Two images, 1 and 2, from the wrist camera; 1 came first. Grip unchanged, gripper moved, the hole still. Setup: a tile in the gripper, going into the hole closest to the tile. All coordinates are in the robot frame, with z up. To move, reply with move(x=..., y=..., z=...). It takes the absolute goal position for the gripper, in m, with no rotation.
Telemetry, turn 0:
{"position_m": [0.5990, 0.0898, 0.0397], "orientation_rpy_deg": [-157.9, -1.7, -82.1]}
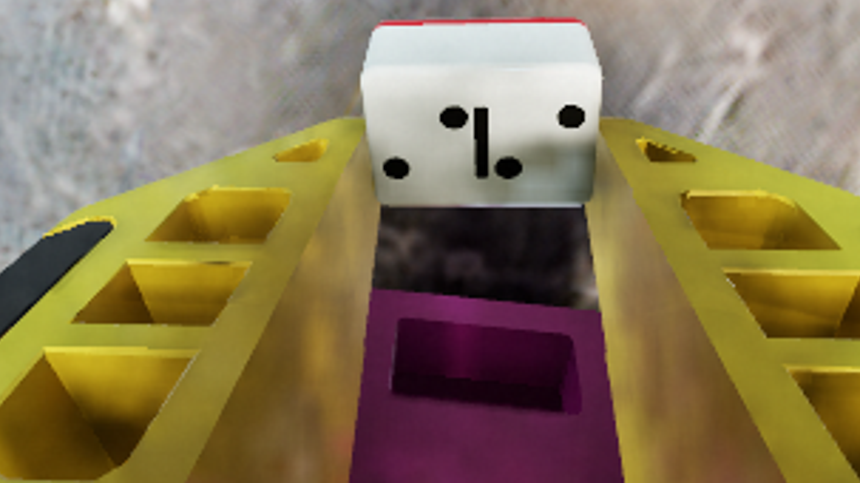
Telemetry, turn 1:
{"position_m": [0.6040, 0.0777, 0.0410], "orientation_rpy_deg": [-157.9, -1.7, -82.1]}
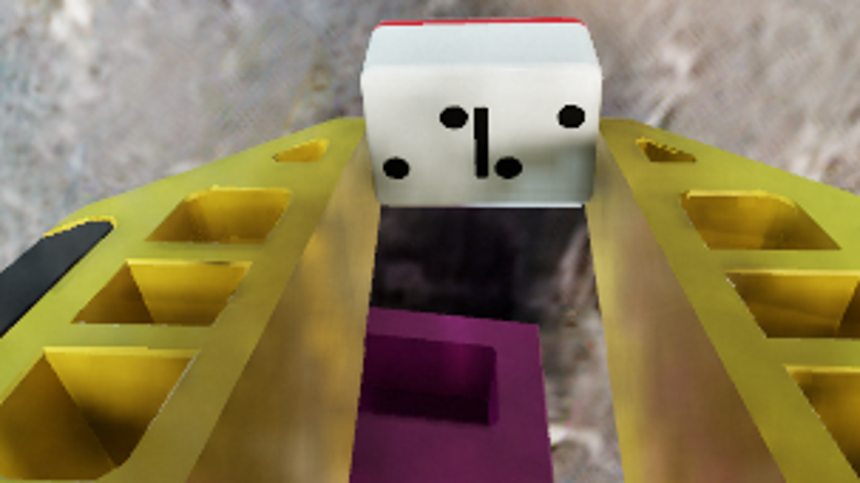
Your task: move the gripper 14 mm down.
move(x=0.6040, y=0.0777, z=0.0270)
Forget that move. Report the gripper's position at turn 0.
[0.5990, 0.0898, 0.0397]
